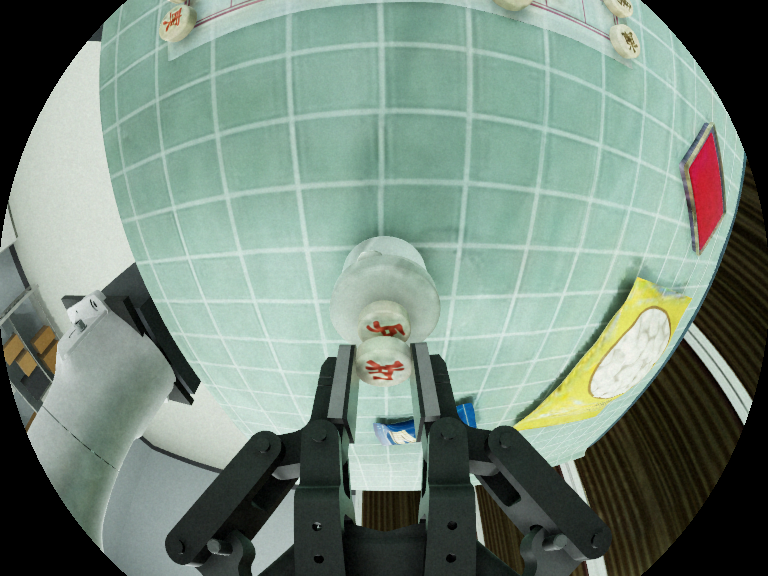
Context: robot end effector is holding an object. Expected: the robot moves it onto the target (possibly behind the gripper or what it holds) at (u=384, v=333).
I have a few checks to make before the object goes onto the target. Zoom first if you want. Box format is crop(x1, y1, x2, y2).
crop(320, 270, 420, 370)
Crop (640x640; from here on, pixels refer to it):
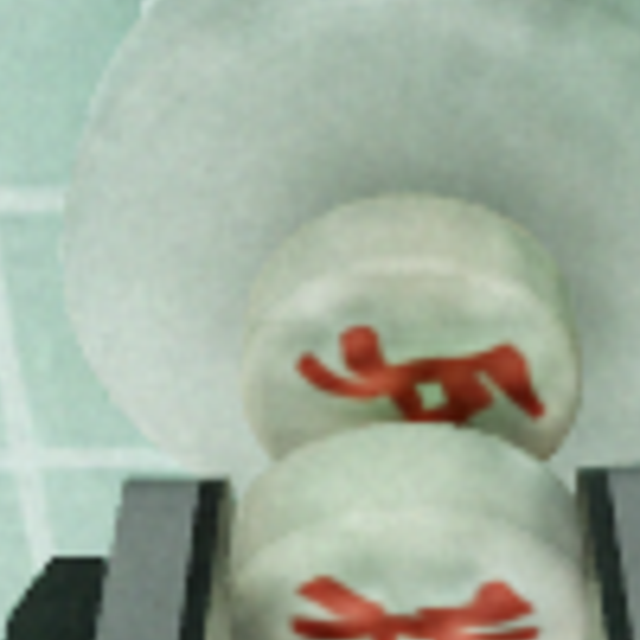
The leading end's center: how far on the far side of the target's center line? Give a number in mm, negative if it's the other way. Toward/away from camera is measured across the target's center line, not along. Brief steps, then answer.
Leading end at (407, 539), target at (411, 405)
Gap along the axis ≈ 9.0 mm
Pushed straight on, it lands at (406, 449)
Its miss has a component of 44.2 px away from the camera
Scale that way ≈ 9.9 px/mm
Offset = 44.2 / 9.9 = 4.5 mm
Answer: 4.5
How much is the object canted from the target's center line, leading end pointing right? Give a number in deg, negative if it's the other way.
0
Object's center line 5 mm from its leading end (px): (407, 593)
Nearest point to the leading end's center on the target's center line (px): (412, 494)
